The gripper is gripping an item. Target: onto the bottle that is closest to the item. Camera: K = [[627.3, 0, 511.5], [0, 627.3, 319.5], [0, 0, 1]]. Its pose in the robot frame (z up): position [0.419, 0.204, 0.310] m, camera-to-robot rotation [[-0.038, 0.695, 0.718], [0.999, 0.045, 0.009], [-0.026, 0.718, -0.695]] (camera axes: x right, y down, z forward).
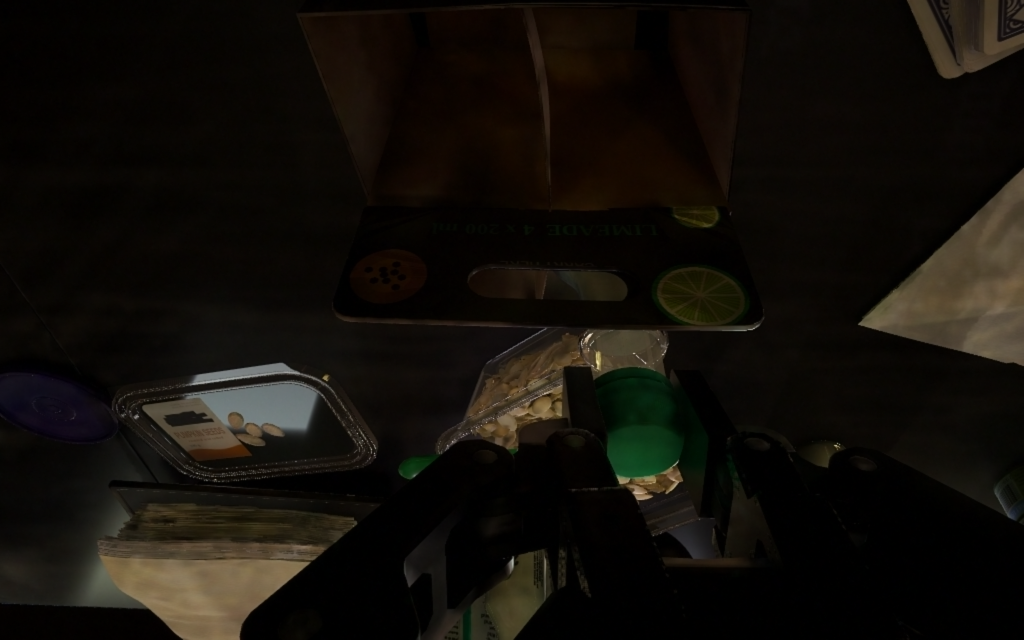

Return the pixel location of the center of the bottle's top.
(628, 388)

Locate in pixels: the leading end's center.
(628, 397)

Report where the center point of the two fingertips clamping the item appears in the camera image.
(627, 399)

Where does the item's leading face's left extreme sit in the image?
(583, 403)

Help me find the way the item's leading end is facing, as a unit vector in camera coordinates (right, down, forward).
[0.02, -0.67, 0.74]

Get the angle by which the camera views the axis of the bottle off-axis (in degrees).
52.6

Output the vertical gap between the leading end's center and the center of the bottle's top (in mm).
4.5

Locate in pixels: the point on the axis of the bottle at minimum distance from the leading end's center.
(630, 401)

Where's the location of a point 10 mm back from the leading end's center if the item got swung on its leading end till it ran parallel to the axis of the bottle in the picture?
(632, 428)

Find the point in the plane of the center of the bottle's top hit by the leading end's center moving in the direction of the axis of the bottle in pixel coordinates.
(626, 384)

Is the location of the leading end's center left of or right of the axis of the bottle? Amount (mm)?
0.4 mm left

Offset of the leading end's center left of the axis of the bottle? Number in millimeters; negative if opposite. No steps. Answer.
0.4

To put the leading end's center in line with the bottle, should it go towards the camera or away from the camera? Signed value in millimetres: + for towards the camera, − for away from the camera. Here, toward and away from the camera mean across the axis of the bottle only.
-1.9

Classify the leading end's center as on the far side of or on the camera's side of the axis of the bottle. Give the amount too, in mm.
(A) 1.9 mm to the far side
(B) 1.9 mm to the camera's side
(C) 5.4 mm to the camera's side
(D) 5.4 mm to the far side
B

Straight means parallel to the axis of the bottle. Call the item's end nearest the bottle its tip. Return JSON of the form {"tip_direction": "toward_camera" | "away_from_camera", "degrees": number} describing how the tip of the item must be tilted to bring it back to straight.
{"tip_direction": "toward_camera", "degrees": 3.5}

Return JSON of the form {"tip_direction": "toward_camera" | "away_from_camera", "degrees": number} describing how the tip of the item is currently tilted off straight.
{"tip_direction": "away_from_camera", "degrees": 3.5}

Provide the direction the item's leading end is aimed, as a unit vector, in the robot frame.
[0.06, -0.01, -1.00]

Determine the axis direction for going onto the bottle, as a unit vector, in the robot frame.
[0.00, 0.00, -1.00]

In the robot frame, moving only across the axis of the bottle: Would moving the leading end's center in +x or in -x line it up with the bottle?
+x
